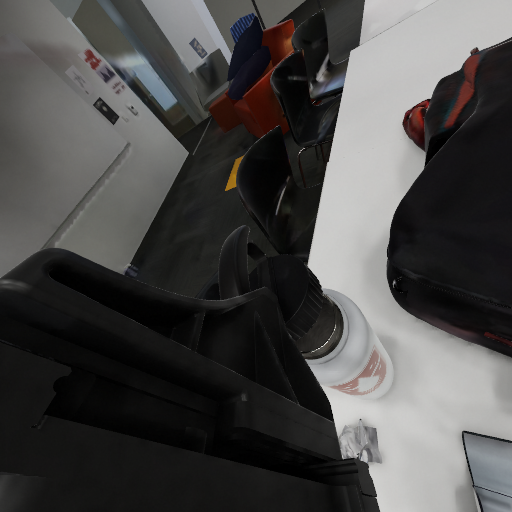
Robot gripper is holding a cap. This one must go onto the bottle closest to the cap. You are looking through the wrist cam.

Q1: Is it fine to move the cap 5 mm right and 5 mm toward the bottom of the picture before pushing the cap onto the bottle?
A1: Not yet. Tilt the cap's tail end 7° right and 6° toward the bottom of the picture, pivoting on its leading end. Then make that move, and guide it straight on.

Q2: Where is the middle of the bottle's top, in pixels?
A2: [303, 319]

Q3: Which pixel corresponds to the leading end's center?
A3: [284, 304]

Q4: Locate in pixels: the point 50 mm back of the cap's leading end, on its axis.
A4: [245, 272]

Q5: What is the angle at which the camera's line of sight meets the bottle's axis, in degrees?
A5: 29°

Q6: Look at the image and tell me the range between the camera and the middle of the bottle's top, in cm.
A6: 20.6 cm

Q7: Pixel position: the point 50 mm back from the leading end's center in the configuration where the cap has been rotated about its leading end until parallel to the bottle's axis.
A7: [251, 276]

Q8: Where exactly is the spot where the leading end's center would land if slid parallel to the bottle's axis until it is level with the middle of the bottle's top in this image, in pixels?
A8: [298, 315]
